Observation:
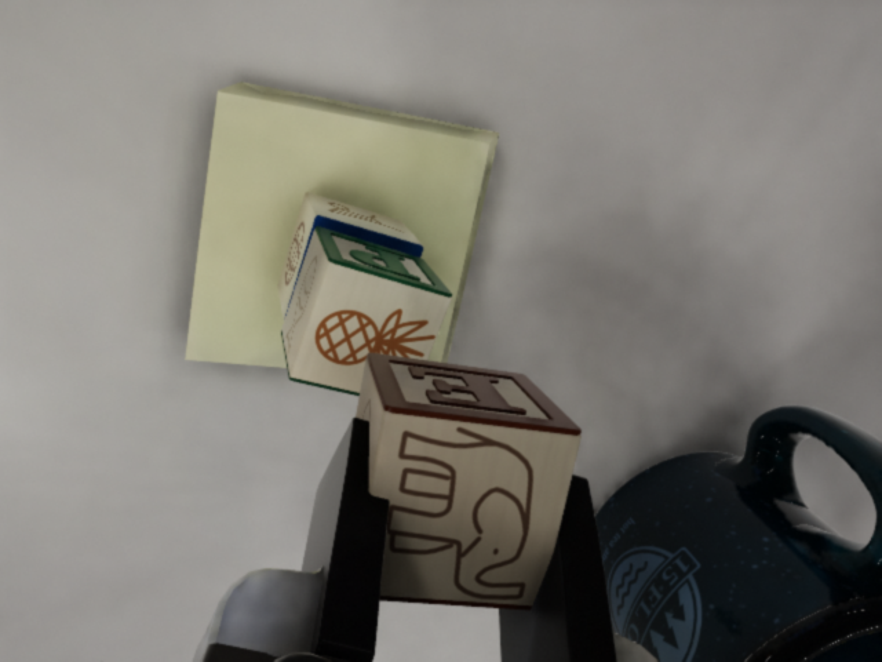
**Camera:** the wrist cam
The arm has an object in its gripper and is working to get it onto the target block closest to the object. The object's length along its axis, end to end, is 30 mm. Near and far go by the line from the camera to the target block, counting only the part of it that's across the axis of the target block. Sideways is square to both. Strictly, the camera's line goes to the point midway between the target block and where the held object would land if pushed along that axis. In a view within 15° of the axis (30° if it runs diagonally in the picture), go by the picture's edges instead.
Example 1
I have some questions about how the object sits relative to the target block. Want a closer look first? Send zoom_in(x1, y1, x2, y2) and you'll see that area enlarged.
zoom_in(110, 122, 650, 662)
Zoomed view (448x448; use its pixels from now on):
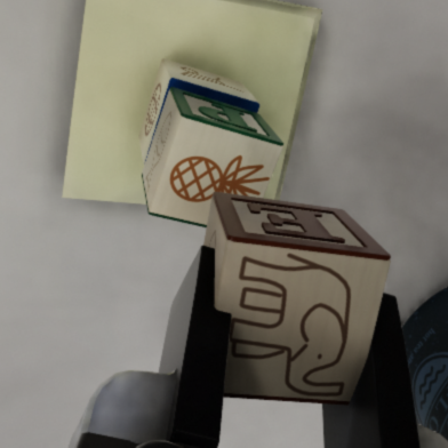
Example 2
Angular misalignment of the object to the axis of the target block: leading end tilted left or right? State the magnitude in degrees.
1 degree right
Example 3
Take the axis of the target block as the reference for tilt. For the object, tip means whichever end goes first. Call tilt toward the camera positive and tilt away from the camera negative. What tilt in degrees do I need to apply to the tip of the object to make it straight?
+10°
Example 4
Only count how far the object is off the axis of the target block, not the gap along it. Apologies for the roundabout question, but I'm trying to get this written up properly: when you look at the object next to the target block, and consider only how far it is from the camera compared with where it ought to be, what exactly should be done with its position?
Move it closer to the camera
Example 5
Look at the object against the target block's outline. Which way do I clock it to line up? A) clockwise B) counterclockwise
A
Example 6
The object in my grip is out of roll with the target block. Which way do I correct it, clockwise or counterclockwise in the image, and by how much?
Clockwise, by 9°.
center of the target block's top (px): (217,179)
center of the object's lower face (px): (267,263)
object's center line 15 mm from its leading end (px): (280,291)
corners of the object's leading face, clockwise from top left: (212,190), (343,209), (317,330), (190,319)
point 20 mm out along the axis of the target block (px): (231,210)
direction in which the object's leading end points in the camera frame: [-0.18, -0.23, 0.96]
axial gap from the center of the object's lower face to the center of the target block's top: 37.4 mm
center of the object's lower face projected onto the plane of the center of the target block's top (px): (233,195)
